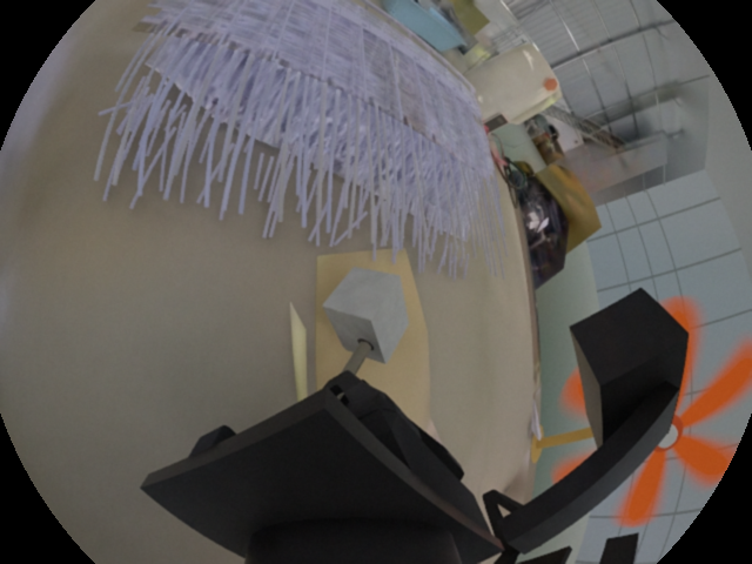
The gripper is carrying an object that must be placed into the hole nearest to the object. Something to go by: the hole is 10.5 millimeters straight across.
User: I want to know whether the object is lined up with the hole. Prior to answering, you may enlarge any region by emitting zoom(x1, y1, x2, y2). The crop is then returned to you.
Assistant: zoom(310, 290, 430, 410)
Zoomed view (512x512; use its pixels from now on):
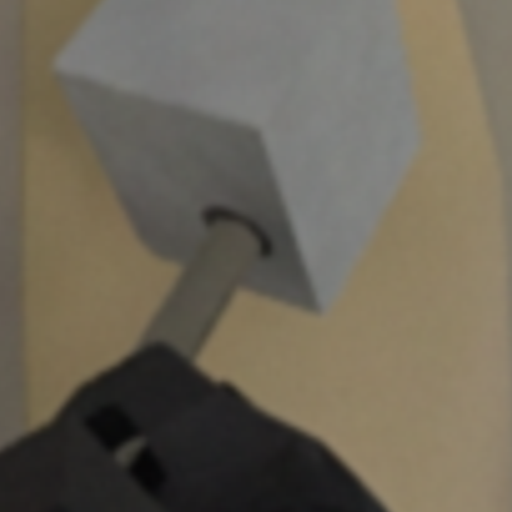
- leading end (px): [237, 235]
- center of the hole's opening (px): [237, 232]
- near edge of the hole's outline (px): [245, 220]
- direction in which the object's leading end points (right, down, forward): [0.43, -0.61, 0.66]
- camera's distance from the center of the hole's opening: 17.9 cm
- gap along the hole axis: 3.4 mm
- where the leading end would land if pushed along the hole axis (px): [248, 217]
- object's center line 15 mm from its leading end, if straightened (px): [185, 316]
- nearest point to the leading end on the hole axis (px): [226, 249]

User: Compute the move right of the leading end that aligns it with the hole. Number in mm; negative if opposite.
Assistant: -0.2

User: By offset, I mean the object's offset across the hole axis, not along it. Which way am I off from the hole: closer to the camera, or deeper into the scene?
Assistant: Closer to the camera.

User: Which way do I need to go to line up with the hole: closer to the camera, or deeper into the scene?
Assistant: Deeper into the scene.

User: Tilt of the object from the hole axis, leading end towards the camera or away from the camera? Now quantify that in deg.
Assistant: away, 5 deg
